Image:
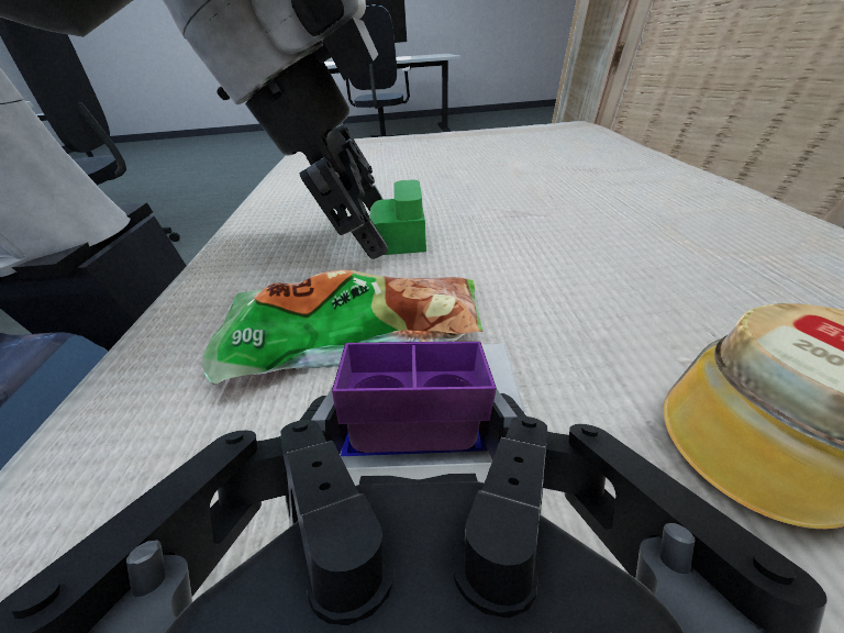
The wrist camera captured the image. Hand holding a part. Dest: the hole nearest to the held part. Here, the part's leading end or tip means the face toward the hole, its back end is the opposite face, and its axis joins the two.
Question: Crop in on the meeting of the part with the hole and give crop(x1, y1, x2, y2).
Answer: crop(280, 260, 550, 530)
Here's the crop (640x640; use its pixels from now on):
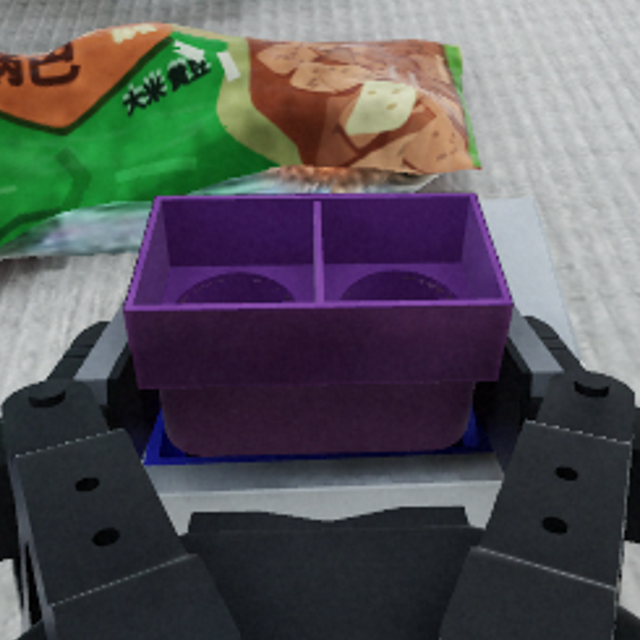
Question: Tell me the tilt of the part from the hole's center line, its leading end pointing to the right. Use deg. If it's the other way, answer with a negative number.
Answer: -5
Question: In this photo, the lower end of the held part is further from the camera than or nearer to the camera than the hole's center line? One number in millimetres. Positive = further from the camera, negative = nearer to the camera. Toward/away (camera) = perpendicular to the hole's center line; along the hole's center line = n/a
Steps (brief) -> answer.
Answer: Leading end at (317, 393), hole at (318, 377)
Gap along the axis ≈ 5.3 mm
Pushed straight in, it lands at (319, 405)
Its miss has a component of 28.3 px nearer to the camera
Scale that way ≈ 4.34 px/mm
Offset = 28.3 / 4.34 = 6.5 mm
So: -6.5
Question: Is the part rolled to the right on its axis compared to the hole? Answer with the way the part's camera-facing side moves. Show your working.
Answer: Across its leading end, its midline runs from (169, 396) to (462, 390)
Matched to the hole, that would run from (170, 393) to (463, 393)
So it's rolled about 2° to the right
So: yes
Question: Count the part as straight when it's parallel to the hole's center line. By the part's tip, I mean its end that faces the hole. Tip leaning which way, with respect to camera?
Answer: Toward the camera.
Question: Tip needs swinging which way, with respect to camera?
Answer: Away from the camera.
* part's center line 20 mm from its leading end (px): (318, 322)
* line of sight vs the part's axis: 39°
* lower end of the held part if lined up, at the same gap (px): (316, 364)
